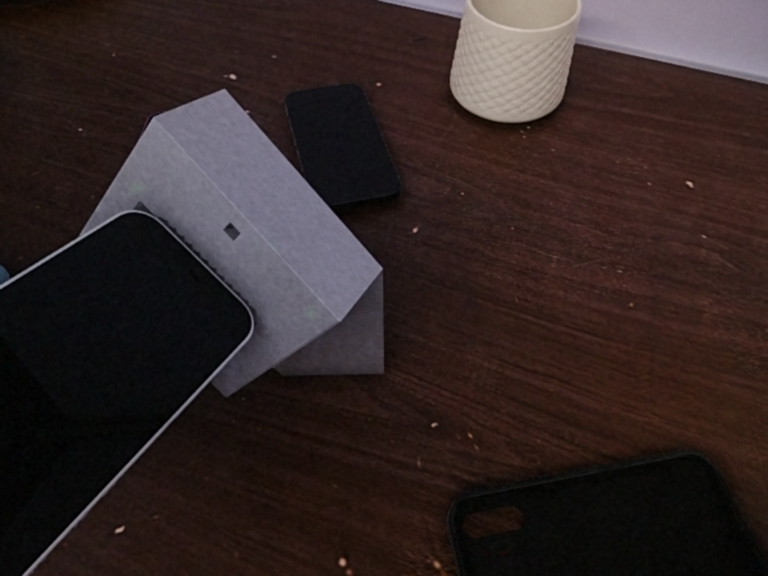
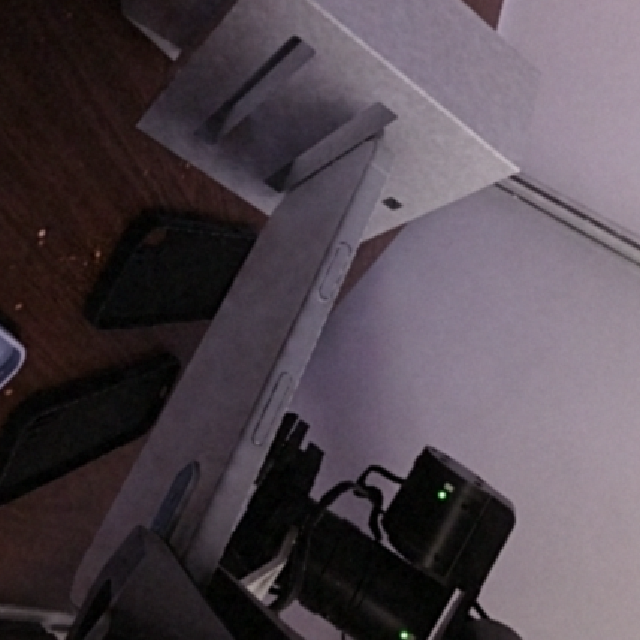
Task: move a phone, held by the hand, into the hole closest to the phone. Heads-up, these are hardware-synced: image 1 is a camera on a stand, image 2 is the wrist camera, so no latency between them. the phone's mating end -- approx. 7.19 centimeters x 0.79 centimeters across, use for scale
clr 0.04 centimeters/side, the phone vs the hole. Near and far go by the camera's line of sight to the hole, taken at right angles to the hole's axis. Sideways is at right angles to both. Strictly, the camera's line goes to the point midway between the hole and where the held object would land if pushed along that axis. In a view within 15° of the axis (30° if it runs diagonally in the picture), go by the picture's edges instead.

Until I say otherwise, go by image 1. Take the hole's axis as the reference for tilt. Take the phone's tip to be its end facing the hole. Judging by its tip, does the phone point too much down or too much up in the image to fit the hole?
up
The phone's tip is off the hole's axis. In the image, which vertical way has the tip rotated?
Up
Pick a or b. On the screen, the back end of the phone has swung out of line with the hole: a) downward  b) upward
a
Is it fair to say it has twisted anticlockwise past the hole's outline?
Yes
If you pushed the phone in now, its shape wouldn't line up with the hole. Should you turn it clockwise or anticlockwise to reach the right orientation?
Turn it clockwise.
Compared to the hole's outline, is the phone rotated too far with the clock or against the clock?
against
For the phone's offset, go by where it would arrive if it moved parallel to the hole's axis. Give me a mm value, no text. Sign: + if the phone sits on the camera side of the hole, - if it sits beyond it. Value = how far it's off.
7.4
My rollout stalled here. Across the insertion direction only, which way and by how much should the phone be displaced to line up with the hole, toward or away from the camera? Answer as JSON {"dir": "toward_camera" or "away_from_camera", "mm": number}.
{"dir": "away_from_camera", "mm": 7.4}
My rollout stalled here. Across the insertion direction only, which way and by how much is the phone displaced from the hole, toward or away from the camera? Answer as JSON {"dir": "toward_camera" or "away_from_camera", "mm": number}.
{"dir": "toward_camera", "mm": 7.4}
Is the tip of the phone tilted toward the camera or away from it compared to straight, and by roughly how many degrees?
Toward the camera, 3°
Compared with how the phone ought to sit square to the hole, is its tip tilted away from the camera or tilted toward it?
Toward it
